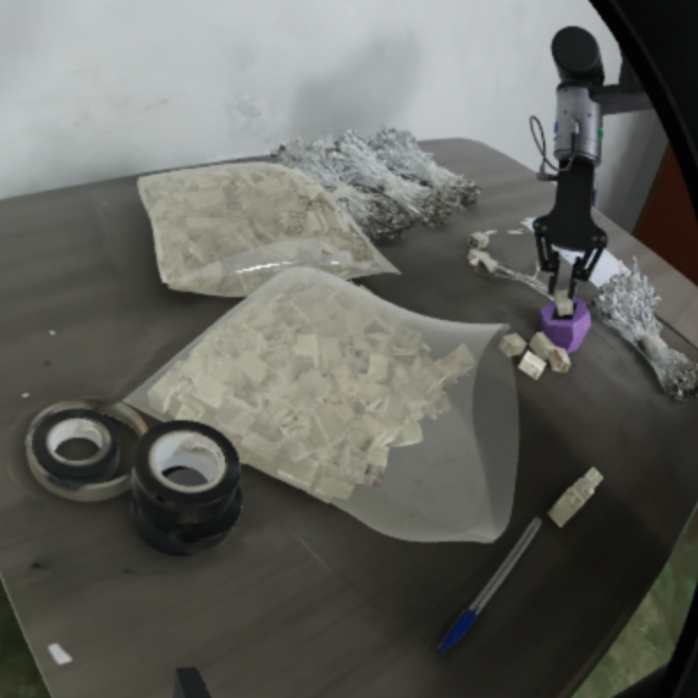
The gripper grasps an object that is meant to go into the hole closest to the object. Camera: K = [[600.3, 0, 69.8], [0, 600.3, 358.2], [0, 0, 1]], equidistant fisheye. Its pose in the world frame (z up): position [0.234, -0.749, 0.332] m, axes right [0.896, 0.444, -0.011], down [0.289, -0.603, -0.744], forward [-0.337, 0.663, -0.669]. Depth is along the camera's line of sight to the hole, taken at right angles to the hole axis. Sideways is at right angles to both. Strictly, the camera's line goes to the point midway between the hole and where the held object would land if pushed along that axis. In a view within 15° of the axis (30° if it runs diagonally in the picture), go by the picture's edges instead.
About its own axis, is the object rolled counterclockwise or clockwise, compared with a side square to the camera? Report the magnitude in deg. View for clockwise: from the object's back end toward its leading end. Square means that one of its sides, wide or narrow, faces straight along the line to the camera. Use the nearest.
Can't tell exactly from this view: somewhere between 4° counterclockwise and 38° counterclockwise. A closer look or another angle would help.
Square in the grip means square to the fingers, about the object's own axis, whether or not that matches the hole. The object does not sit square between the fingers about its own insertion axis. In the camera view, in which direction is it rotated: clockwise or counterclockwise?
Counterclockwise
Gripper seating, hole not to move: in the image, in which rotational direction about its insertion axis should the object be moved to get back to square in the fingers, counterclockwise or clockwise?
Clockwise
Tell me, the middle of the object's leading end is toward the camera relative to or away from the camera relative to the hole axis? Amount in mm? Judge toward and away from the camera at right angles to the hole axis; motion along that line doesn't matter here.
Unclear from this view: somewhere between 12 mm toward and 3 mm away. I'd look again from closer, or from another side.
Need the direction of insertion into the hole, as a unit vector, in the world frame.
[0.58, -0.03, -0.81]
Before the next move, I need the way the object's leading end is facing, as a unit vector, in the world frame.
[0.49, 0.22, -0.84]
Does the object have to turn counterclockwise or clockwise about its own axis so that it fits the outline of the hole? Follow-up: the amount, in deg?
Hard to tell from this view: somewhere between 35° clockwise and 1° clockwise. I'd look again from closer, or from another side.
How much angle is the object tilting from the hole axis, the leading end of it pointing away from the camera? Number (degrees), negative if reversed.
14
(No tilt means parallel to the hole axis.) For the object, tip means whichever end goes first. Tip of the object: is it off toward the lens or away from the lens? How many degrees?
Away from the lens, 14°
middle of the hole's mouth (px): [564, 311]
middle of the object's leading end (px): [563, 306]
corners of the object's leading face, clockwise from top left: [554, 300], [568, 297], [573, 313], [558, 315]
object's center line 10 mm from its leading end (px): [563, 300]
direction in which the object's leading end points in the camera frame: [0.55, 0.63, 0.55]
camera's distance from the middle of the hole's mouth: 73.2 cm
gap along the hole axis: 6 mm
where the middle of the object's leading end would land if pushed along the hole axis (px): [564, 311]
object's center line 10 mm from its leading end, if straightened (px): [562, 299]
